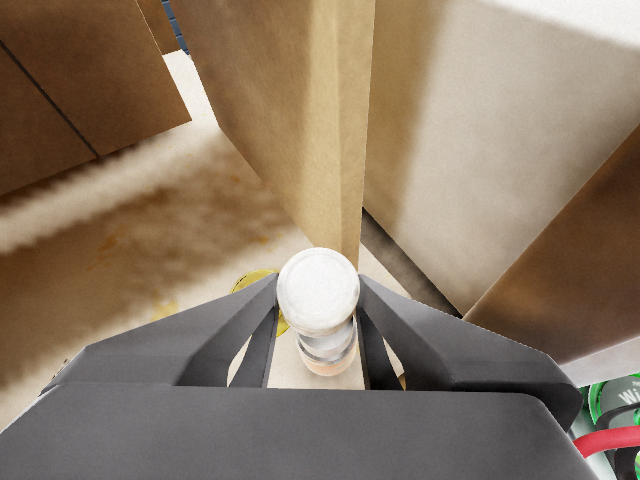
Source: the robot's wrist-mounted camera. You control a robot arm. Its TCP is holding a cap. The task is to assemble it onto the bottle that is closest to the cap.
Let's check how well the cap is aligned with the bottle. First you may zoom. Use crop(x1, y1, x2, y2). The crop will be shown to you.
crop(230, 230, 380, 380)
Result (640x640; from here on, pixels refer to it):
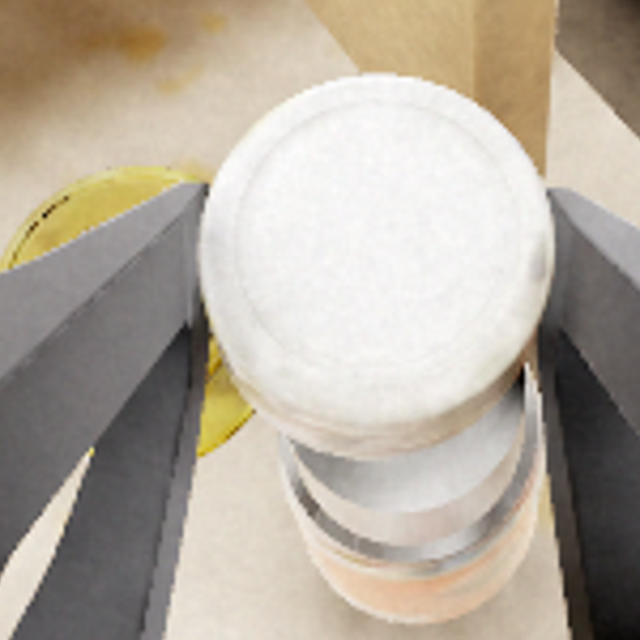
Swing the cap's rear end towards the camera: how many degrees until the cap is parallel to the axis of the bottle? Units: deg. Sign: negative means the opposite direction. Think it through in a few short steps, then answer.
If it were straight, the cap would be seen about 25° from end-on
It's seen about 18° from end-on
Its rear end leans 25 - 18 = 7° towards the camera, so its bottom points away from the camera
So: -7
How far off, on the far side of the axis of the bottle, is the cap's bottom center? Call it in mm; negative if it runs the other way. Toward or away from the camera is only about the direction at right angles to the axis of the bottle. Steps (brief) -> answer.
Bottom at (375, 284), bottle at (402, 380)
Gap along the axis ≈ 7.2 mm
Pushed straight on, it lands at (381, 314)
Its miss has a component of 68.7 px away from the camera
Scale that way ≈ 9.73 px/mm
Offset = 68.7 / 9.73 = 7.1 mm
So: 7.1
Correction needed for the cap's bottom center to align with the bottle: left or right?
right
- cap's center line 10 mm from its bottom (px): (376, 248)
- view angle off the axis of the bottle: 20°
